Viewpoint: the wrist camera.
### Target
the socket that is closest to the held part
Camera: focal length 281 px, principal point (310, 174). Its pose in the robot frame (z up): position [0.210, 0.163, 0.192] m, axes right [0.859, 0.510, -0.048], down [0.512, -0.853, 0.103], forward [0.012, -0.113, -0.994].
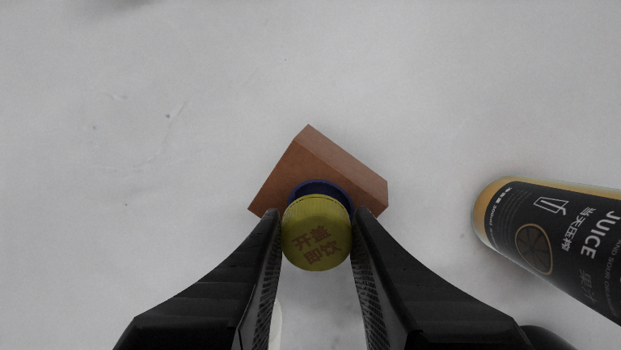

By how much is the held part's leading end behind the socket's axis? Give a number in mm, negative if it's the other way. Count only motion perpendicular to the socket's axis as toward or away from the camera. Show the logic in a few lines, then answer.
Leading end at (315, 223), socket at (320, 210)
Gap along the axis ≈ 15.5 mm
Pushed straight in, it lands at (322, 206)
Its miss has a component of 4.3 px toward the viewer
Scale that way ≈ 1.68 px/mm
Offset = 4.3 / 1.68 = 2.6 mm
=> -2.6

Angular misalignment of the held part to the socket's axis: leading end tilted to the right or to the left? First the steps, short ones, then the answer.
Leading end at (315, 223)
10 mm back along its center line: (316, 237)
If it were straight, that would be at (311, 236)
The difference has a component of 5.0 px to the right
At about 2.37 px/mm, that's 5.0 / 2.37 = 2.1 mm
Its rear end leans asin(2.1 / 10) = 12° that way, so its leading end points to the left
=> left

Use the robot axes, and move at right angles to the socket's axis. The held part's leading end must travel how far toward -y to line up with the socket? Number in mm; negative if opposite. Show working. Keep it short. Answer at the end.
Move to the right ≈ -0.4 mm, along [0.98, 0.18, 0.07]
Move away from the viewer ≈ 2.6 mm, along [0.20, -0.92, -0.35]
y: -0.4 × 0.18 + 2.6 × -0.92 = -2.5 mm
=> 2.5

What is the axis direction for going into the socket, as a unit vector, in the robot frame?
[0.00, 0.35, -0.94]
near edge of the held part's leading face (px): (326, 194)
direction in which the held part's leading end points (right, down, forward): [0.00, -0.40, 0.92]
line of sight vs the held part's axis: 34°
